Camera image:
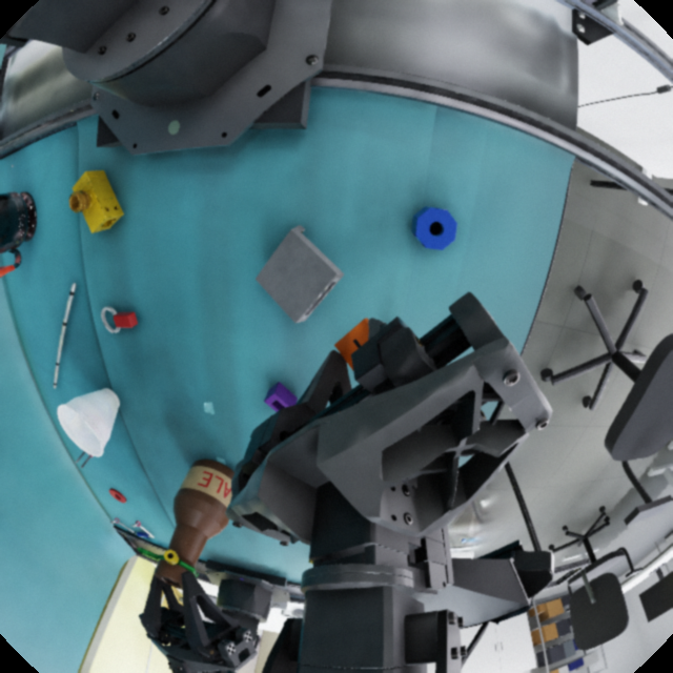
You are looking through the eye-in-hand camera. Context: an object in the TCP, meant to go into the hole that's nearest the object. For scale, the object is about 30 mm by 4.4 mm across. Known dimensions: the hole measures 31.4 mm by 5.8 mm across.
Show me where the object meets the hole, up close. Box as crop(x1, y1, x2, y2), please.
crop(280, 260, 400, 380)
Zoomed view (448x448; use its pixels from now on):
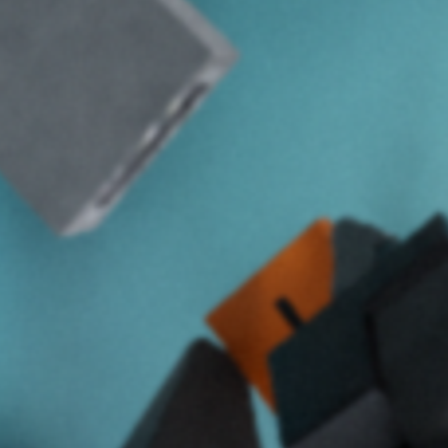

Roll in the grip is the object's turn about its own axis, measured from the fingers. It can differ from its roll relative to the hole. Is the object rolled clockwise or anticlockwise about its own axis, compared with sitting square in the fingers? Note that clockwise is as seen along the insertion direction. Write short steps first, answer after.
Across its leading end, its midline runs from (207, 316) to (321, 217)
Square in the fingers, that would run from (203, 317) to (325, 216)
So it's rolled about 6° anticlockwise
=> anticlockwise

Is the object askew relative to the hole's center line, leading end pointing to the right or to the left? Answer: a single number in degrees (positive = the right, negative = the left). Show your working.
Leading end at (262, 268)
10 mm back along its center line: (296, 313)
If it were straight, that would be at (301, 309)
The difference has a component of 6.7 px to the left
At about 5.69 px/mm, that's 6.7 / 5.69 = 1.2 mm
Its back end leans asin(1.2 / 10) = 7° that way, so its leading end points to the right
=> +7

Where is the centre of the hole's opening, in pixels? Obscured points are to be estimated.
(150, 146)

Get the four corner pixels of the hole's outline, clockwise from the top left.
(198, 83), (210, 83), (107, 205), (92, 209)

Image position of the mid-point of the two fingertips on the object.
(292, 305)

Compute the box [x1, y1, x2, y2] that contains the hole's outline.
[92, 83, 210, 209]

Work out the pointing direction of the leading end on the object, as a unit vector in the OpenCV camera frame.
[-0.59, -0.79, 0.14]

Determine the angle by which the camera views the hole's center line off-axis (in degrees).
74°

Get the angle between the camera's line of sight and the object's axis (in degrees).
83°

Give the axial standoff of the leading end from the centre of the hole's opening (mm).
30.3 mm

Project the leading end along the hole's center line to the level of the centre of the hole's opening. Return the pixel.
(148, 149)
